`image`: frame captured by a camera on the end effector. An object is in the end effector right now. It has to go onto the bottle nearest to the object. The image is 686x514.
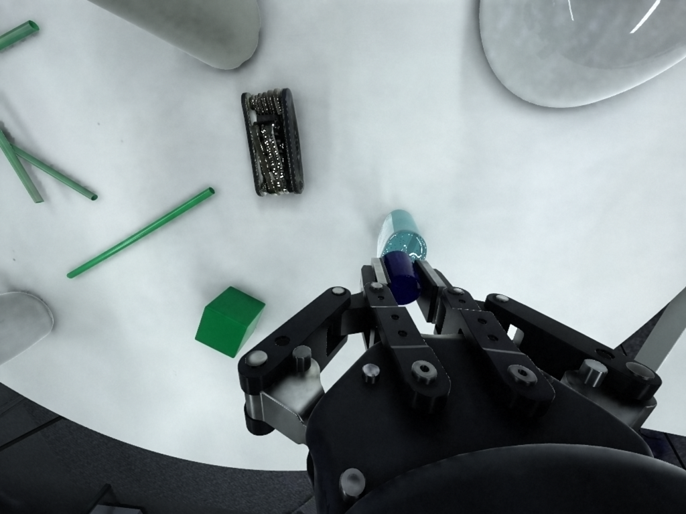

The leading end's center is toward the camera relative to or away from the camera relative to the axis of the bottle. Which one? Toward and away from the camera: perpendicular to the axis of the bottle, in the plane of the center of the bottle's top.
toward

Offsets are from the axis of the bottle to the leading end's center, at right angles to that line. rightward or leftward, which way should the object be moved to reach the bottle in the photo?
rightward

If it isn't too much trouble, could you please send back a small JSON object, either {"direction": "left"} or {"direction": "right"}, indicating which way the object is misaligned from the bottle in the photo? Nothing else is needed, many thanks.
{"direction": "left"}

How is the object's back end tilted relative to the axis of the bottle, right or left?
right

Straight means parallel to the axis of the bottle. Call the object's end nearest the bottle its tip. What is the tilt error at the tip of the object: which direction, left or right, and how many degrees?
Left, 2.8°

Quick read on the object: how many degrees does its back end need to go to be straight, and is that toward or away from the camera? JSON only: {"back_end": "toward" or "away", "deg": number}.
{"back_end": "toward", "deg": 14.0}

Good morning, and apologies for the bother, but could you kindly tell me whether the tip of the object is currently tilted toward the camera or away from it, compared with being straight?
Toward
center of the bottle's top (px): [401, 264]
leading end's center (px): [395, 264]
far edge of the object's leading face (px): [397, 277]
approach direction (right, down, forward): [0.14, -0.34, 0.93]
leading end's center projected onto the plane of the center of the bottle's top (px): [394, 256]
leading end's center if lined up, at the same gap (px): [402, 273]
